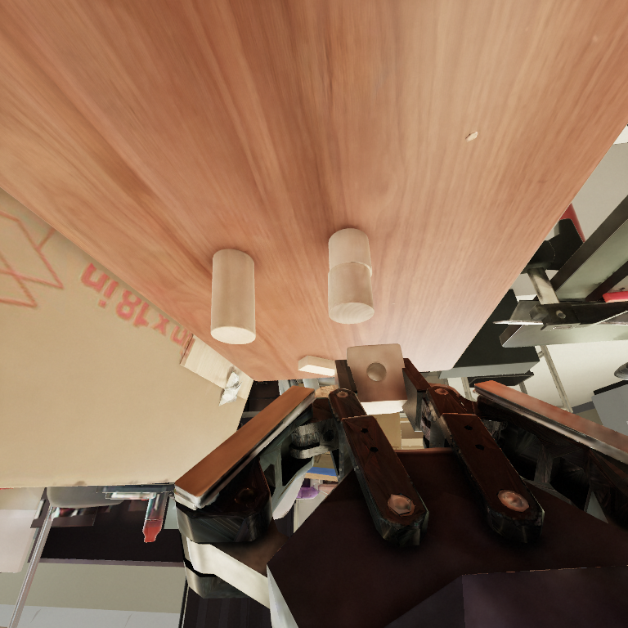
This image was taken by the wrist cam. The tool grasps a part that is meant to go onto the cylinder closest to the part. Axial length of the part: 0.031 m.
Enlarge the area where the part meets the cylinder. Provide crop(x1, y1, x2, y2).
crop(280, 260, 470, 450)
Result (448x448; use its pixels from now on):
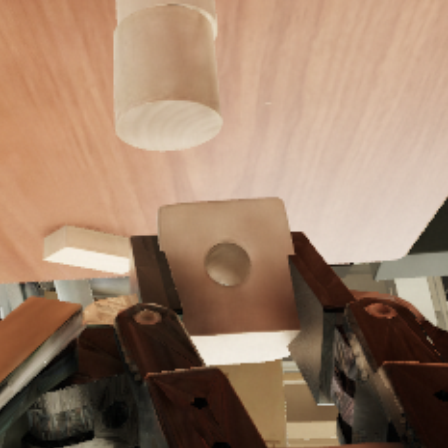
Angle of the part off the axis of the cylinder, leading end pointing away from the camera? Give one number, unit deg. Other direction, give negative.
2
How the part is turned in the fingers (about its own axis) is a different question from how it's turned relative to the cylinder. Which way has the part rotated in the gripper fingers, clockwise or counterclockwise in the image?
Counterclockwise
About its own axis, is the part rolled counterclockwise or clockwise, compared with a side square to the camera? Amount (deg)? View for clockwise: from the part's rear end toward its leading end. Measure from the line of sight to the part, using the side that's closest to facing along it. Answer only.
6° clockwise
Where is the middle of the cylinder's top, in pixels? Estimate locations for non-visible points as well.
(168, 127)
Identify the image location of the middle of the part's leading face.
(216, 223)
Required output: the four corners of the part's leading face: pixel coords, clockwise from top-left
(155, 203), (284, 195), (269, 241), (157, 248)
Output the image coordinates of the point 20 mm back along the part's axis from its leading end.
(226, 304)
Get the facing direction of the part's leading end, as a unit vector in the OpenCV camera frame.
[-0.02, -0.86, 0.51]
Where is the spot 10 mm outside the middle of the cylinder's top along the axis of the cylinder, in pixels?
(170, 161)
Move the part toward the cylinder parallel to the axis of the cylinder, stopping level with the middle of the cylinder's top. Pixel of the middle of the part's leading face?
(205, 123)
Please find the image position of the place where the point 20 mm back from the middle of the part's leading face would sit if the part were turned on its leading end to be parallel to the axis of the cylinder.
(224, 305)
